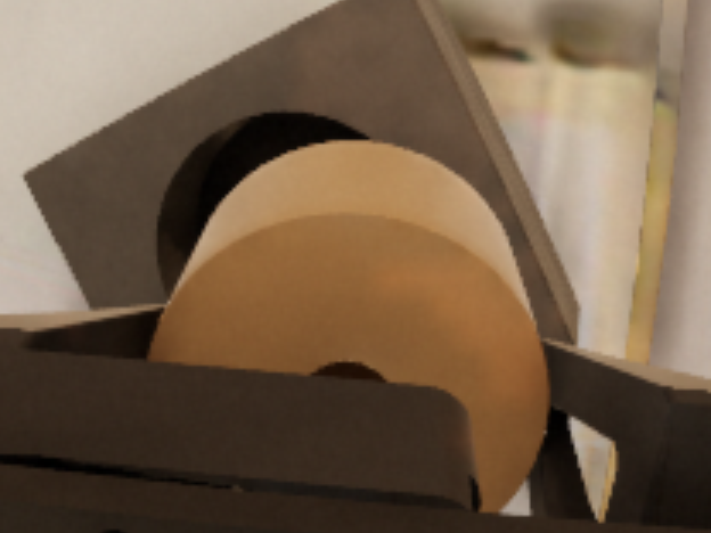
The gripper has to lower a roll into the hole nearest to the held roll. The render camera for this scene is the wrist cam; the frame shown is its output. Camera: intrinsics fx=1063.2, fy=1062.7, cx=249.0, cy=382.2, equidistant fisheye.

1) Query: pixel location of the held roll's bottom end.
(354,300)
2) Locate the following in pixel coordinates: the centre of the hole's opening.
(290,256)
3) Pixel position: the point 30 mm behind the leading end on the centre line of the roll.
(349,362)
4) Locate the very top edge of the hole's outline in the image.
(291,111)
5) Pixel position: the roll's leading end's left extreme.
(191,298)
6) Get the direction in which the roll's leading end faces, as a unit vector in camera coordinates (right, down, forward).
[0.12, -0.45, 0.89]
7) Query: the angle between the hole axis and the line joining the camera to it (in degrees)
21°
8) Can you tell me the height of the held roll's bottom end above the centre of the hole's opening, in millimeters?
30.4 mm
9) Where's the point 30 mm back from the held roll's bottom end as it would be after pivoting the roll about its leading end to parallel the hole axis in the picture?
(318,343)
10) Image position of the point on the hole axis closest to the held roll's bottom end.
(251,287)
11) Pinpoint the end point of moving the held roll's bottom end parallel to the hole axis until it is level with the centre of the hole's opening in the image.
(382,266)
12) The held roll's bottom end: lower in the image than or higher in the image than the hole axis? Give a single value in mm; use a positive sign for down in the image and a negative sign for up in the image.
0.8
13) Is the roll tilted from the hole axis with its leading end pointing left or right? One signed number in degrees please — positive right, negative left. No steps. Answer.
-11
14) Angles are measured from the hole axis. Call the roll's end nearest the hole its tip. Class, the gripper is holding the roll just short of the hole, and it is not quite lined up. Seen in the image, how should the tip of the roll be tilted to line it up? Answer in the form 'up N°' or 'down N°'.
down 6°
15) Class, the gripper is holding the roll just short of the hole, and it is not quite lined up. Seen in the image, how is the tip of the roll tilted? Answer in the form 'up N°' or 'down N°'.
up 6°
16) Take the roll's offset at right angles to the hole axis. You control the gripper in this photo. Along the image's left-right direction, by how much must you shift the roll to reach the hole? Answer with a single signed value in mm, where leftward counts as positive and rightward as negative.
+22.3 mm
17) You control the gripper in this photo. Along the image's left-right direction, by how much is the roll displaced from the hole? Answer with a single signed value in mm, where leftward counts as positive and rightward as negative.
-22.3 mm
